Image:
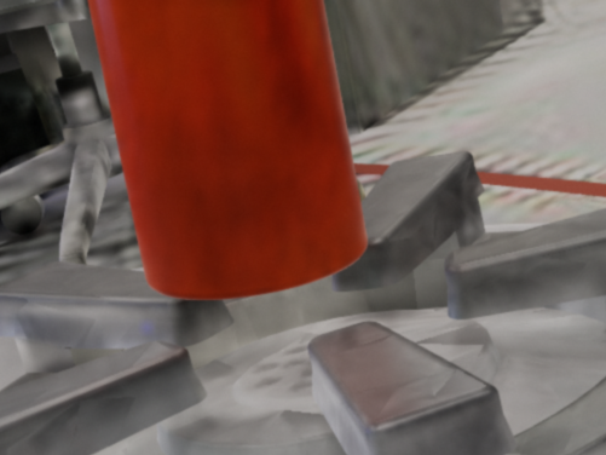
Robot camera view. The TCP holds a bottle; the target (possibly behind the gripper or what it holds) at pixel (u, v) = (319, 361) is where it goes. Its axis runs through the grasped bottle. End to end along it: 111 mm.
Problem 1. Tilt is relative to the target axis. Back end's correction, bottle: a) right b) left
b

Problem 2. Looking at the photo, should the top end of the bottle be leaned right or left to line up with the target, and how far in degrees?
Left, 4°

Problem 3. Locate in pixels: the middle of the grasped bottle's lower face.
(258,266)

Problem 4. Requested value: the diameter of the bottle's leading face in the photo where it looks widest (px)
224 px

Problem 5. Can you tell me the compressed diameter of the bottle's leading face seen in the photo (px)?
59 px

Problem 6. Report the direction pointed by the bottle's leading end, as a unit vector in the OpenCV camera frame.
[0.15, 0.94, 0.32]

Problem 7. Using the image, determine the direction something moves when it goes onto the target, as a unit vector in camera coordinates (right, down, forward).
[0.22, 0.92, 0.33]

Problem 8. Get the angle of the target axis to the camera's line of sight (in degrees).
71°

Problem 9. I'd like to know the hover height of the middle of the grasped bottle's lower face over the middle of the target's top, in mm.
17.7 mm

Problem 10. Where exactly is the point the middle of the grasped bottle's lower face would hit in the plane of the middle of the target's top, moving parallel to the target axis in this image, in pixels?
(285,367)
